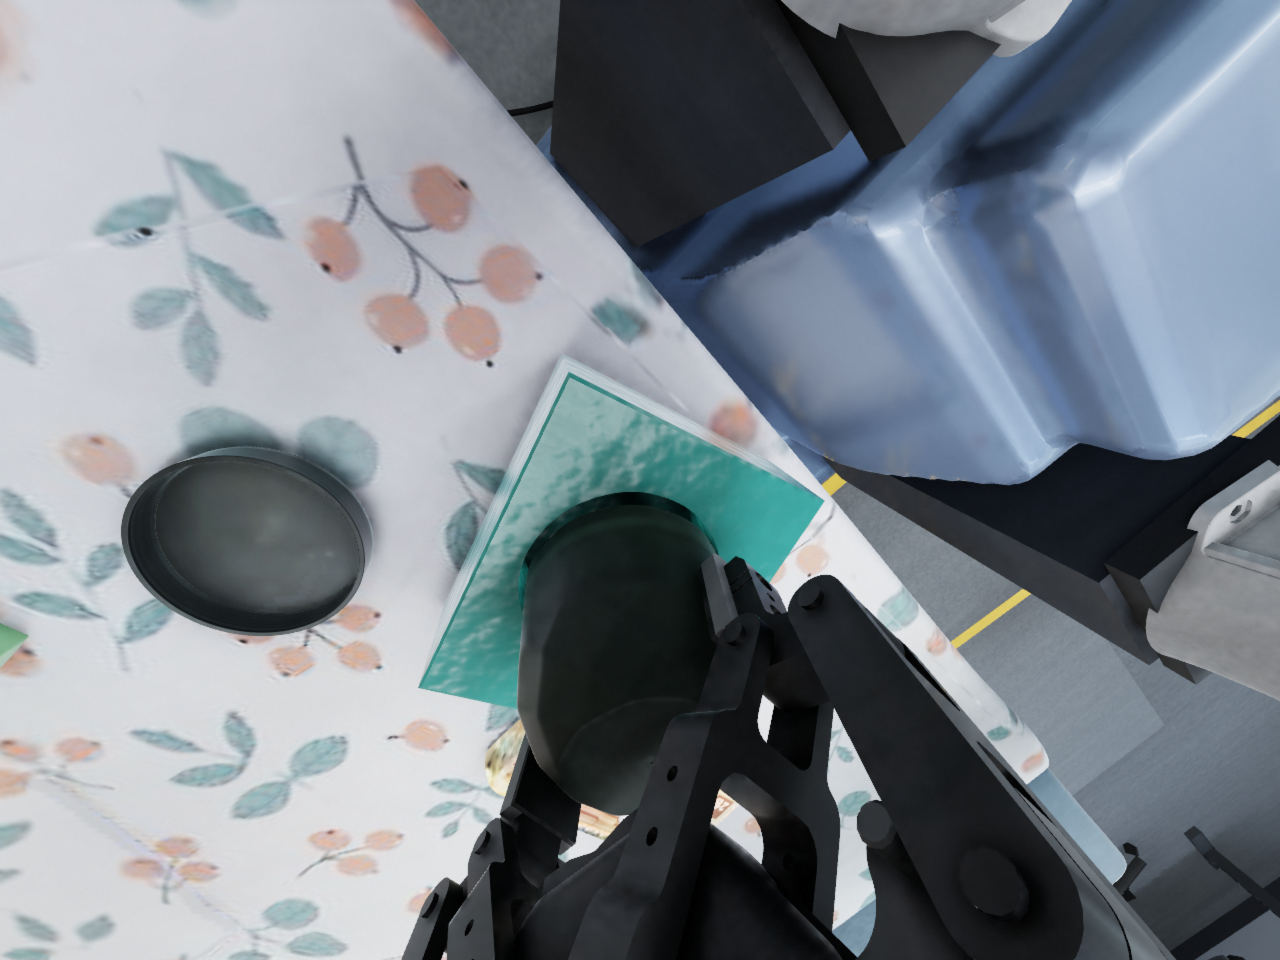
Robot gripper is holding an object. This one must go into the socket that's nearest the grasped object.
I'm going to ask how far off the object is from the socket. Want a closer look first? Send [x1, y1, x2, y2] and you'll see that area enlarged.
[450, 460, 850, 860]
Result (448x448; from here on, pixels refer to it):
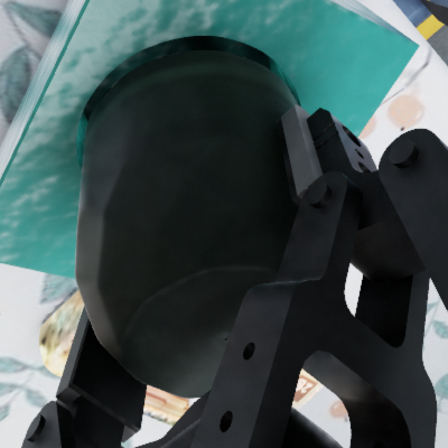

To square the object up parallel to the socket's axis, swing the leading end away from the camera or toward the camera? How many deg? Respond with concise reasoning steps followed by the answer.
Leading end at (197, 147)
50 mm back along its center line: (215, 271)
If it were straight, that would be at (230, 261)
The difference has a component of 5.5 px away from the camera
At about 2.78 px/mm, that's 5.5 / 2.78 = 2.0 mm
Its rear end leans asin(2.0 / 50) = 2° that way, so its leading end points toward the camera
Answer: 2° away

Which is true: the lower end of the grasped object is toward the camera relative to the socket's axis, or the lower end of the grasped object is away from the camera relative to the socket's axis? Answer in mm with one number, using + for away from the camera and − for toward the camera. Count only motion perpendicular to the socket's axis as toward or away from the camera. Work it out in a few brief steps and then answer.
Leading end at (197, 147), socket at (194, 140)
Gap along the axis ≈ 4.6 mm
Pushed straight in, it lands at (194, 139)
Its miss has a component of 0.7 px toward the camera
Scale that way ≈ 2.31 px/mm
Offset = 0.7 / 2.31 = 0.3 mm
Answer: -0.3

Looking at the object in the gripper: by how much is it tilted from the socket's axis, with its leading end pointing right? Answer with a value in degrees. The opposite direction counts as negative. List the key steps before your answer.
Leading end at (197, 147)
50 mm back along its center line: (215, 271)
If it were straight, that would be at (230, 261)
The difference has a component of 16.7 px left
At about 3.87 px/mm, that's 16.7 / 3.87 = 4.3 mm
Its rear end leans asin(4.3 / 50) = 5° that way, so its leading end points right
Answer: 5

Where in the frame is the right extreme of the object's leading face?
(303, 120)

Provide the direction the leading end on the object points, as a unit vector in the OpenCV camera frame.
[-0.12, -0.43, 0.90]

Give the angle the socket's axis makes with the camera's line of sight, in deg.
36
